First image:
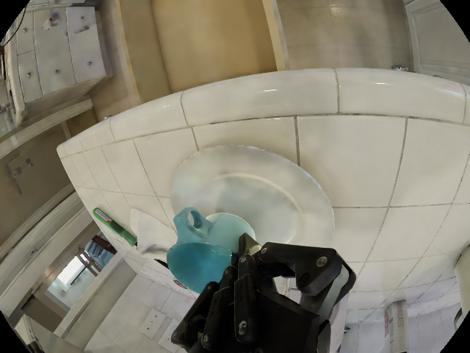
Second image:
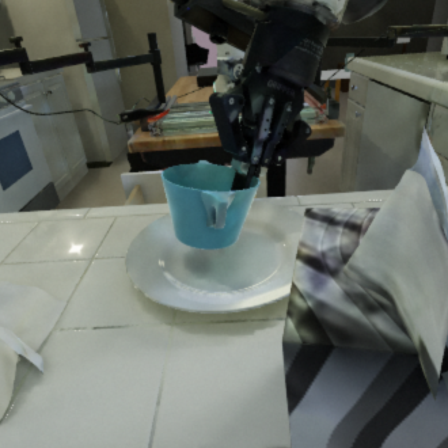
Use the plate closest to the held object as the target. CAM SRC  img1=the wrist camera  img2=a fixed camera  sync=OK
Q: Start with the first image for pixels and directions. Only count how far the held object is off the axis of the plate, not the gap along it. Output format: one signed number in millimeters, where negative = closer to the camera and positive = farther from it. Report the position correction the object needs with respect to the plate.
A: -11.1
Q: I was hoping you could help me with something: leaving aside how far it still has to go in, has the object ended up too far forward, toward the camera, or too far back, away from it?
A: back
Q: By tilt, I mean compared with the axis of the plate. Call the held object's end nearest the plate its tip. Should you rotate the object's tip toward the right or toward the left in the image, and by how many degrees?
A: Toward the right, 5°
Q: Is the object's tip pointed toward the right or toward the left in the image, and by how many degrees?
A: Toward the left, 5°
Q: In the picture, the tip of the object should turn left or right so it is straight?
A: right
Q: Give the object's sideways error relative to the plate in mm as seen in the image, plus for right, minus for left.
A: -13.7 mm
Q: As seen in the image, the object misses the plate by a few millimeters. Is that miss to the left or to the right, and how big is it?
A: To the left, 13.7 mm
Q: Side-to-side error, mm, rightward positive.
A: -13.7 mm
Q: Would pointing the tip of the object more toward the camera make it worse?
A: No
